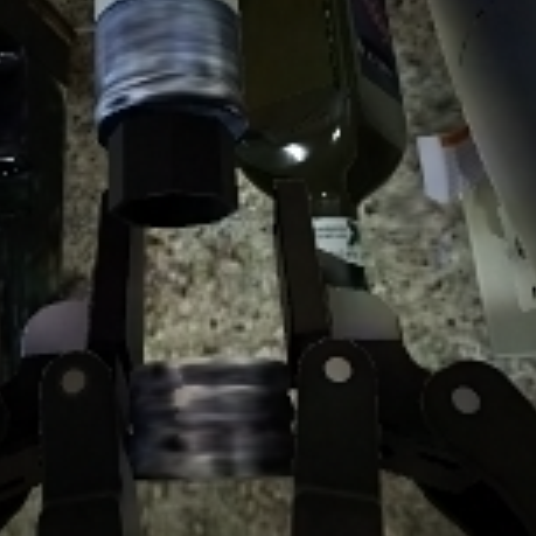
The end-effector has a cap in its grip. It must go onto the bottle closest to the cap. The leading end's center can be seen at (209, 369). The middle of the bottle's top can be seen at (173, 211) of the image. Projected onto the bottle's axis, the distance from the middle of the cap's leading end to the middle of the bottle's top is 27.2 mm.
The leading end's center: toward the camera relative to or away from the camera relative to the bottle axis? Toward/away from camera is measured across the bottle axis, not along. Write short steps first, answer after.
Leading end at (209, 369), bottle at (173, 211)
Gap along the axis ≈ 27.2 mm
Pushed straight on, it lands at (202, 225)
Its miss has a component of 15.4 px away from the camera
Scale that way ≈ 1.48 px/mm
Offset = 15.4 / 1.48 = 10.4 mm
So: away
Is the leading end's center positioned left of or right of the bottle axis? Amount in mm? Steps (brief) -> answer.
Leading end at (209, 369), bottle at (173, 211)
Gap along the axis ≈ 27.2 mm
Pushed straight on, it lands at (202, 225)
Its miss has a component of 28.0 px right
Scale that way ≈ 5.23 px/mm
Offset = 28.0 / 5.23 = 5.4 mm
So: 5.4 mm right
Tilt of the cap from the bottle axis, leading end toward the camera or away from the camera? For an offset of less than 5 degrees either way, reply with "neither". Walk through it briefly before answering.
If it were straight, the cap would be seen about 85° from end-on
It's seen about 82° from end-on
Its back end leans 85 - 82 = 3° toward the camera, so its leading end points away from the camera
So: neither
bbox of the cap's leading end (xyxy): [128, 355, 290, 380]
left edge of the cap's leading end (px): (128, 371)
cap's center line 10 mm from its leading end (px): (211, 428)
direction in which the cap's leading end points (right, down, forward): [-0.02, -0.89, 0.45]
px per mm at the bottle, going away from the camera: 1.6
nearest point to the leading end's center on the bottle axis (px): (178, 364)
